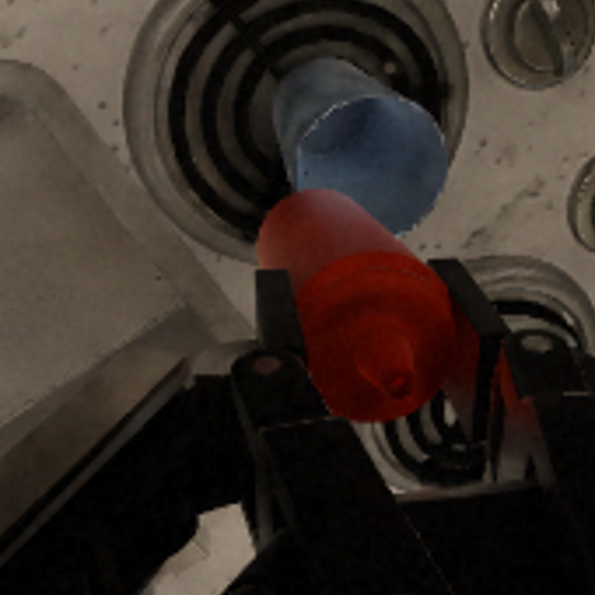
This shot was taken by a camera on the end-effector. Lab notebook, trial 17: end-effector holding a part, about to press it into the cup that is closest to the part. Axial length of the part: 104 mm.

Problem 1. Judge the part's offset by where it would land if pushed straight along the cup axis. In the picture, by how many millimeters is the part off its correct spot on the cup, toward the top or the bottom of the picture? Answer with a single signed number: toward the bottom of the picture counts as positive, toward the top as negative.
+16 mm
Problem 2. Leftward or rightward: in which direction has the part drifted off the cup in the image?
Leftward
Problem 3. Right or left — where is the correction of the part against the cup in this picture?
Right
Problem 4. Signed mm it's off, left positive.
20 mm
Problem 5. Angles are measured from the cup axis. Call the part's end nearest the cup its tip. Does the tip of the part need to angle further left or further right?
Further left
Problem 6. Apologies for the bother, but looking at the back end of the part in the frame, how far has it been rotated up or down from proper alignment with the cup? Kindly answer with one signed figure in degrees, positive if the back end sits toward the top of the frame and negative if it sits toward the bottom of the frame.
+13°
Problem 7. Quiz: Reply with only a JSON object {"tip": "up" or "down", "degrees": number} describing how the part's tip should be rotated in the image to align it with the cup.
{"tip": "up", "degrees": 13}
